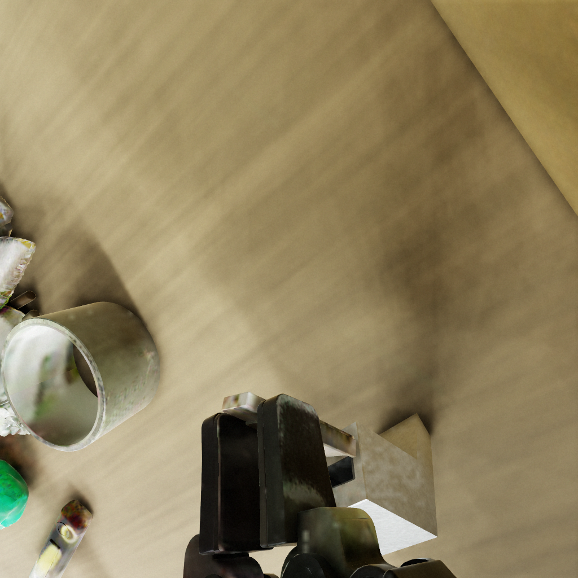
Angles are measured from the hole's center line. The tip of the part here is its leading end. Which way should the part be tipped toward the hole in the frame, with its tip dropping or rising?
dropping

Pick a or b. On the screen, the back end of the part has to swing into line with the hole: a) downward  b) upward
b

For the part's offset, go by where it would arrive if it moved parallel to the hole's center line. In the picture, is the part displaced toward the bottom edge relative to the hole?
No

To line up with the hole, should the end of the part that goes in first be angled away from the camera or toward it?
toward

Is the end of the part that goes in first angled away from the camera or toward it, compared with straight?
away

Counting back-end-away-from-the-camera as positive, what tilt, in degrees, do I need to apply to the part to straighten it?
10.6 degrees

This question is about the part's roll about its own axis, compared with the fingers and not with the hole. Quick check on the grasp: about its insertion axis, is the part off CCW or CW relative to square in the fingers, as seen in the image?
CW

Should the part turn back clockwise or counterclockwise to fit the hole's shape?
counterclockwise
